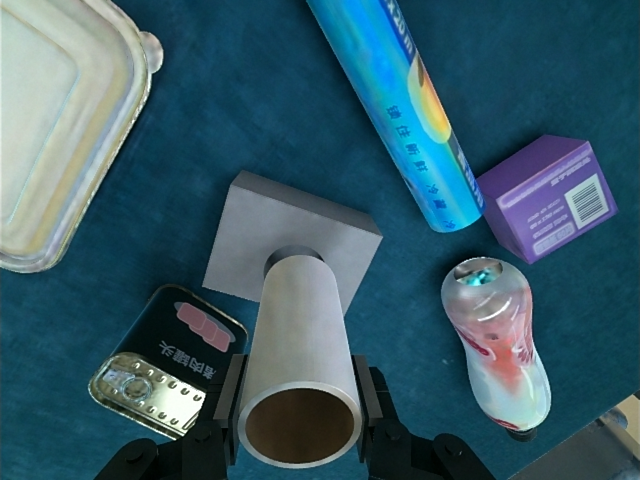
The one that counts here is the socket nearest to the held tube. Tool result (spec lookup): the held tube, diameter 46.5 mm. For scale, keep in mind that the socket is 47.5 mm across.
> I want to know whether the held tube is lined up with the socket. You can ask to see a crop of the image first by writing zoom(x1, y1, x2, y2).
zoom(170, 180, 470, 480)
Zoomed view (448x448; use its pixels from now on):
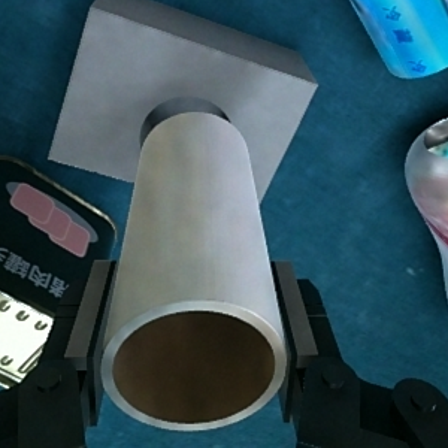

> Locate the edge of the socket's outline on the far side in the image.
(186, 179)

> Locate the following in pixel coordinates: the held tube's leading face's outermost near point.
(195, 112)

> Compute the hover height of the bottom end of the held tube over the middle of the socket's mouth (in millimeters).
35.0 mm

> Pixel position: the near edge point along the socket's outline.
(187, 96)

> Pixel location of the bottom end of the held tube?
(194, 161)

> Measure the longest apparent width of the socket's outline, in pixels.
94 px

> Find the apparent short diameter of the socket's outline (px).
83 px

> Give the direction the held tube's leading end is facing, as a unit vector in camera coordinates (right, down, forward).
[-0.05, -0.40, 0.92]

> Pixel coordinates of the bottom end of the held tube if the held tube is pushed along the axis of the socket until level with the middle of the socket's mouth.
(194, 123)

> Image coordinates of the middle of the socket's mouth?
(187, 139)

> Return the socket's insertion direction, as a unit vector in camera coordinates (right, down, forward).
[-0.05, -0.40, 0.91]

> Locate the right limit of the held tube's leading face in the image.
(249, 161)

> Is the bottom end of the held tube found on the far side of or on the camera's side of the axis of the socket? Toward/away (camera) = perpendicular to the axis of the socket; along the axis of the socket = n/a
camera's side

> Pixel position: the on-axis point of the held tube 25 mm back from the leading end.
(194, 196)

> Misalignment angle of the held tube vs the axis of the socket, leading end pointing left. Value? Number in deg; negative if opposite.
0
